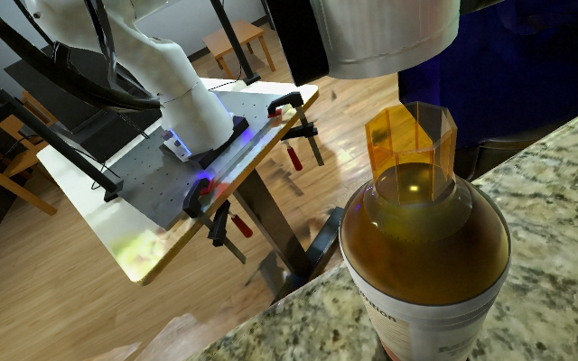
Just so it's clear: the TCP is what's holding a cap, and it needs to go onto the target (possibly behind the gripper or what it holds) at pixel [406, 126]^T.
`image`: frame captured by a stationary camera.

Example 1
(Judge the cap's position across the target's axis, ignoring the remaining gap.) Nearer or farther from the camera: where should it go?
farther
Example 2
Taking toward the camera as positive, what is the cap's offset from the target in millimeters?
2.8 mm
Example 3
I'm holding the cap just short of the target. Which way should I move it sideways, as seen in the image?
Right.
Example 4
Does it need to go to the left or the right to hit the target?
right
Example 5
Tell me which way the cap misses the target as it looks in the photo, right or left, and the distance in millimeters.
Left, 4.7 millimeters
